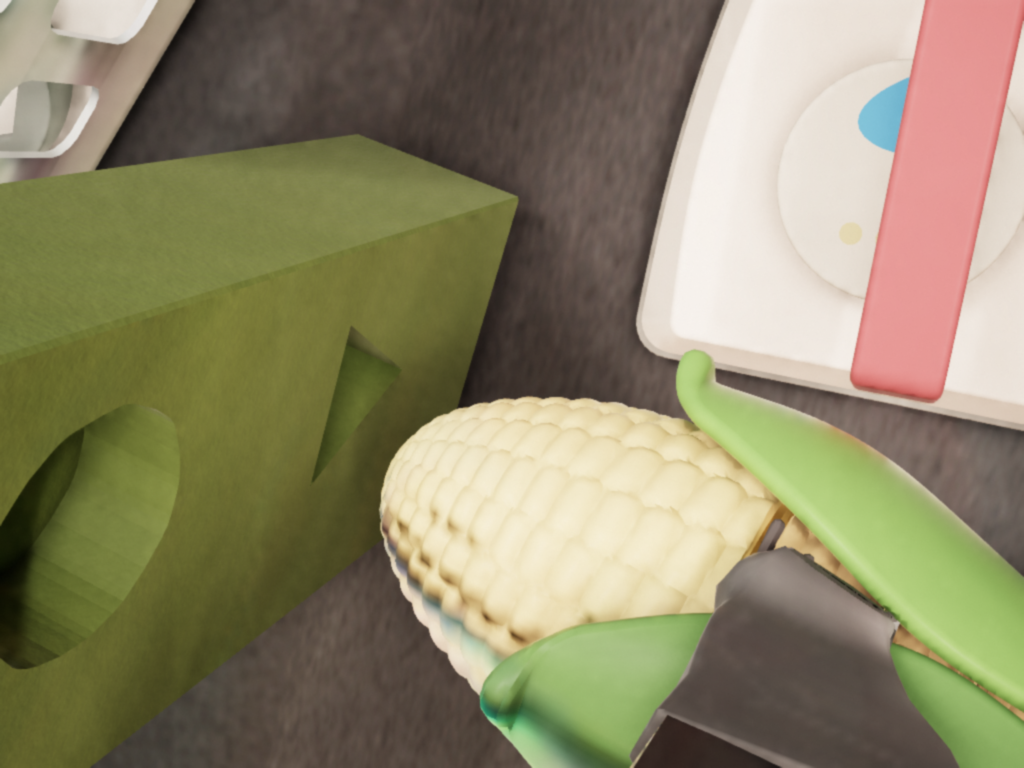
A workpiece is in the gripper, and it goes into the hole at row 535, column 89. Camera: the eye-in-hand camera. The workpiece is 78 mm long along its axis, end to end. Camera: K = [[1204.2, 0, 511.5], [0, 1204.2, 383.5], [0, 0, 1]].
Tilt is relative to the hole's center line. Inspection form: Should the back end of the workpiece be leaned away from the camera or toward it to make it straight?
The back end should be leaned 3° away from the camera.

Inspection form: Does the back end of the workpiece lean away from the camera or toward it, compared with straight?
The back end leans 3° toward the camera.

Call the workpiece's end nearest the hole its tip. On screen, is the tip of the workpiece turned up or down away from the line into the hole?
up

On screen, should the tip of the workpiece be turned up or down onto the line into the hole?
down

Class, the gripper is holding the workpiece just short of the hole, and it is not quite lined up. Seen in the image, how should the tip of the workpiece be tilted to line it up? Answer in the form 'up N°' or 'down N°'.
down 3°

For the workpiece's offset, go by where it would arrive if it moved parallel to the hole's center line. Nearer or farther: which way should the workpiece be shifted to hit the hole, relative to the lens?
Nearer

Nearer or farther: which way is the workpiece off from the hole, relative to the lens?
Farther

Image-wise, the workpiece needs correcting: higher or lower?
Lower
